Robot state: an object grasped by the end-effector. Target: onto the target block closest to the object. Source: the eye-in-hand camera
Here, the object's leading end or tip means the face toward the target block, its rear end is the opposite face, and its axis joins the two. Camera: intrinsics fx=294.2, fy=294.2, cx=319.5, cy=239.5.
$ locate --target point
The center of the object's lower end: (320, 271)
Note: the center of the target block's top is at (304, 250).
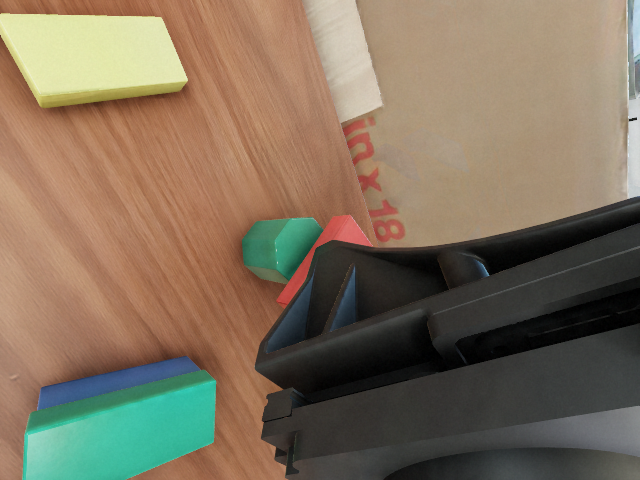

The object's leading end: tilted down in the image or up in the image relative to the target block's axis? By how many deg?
down, 1°

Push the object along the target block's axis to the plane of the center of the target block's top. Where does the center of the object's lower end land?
(315, 270)

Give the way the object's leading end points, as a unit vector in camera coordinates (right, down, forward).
[-0.66, 0.00, 0.75]

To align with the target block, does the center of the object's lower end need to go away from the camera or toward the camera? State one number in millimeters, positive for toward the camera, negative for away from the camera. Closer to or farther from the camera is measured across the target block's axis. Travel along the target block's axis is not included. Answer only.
9.7
